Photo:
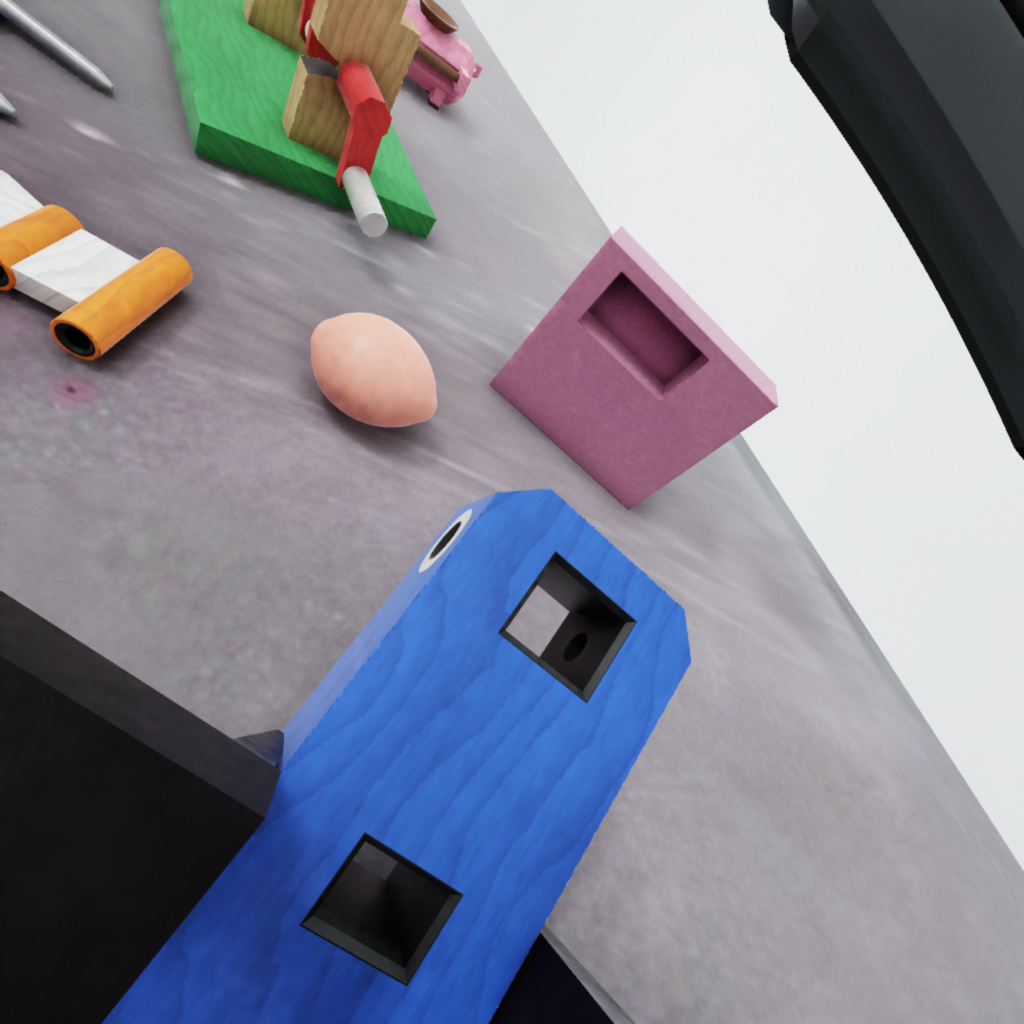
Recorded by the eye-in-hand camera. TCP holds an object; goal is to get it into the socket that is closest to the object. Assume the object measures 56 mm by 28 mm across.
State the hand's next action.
Swing the object's tail end 12.4 degrees right and 29.1 degrees to the near side, pivoting on its leading end. Roll it 2.6 degrees counterclockwise, as seen from its tail end. Move the object 9 mm left and 9 mm to the far side. Then push it straight in.
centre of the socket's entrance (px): (642, 340)
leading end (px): (588, 552)
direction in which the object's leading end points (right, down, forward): [0.58, -0.76, 0.29]
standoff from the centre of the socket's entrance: 165 mm
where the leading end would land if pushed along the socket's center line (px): (666, 327)
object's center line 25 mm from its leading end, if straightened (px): (559, 633)
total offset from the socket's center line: 13 mm
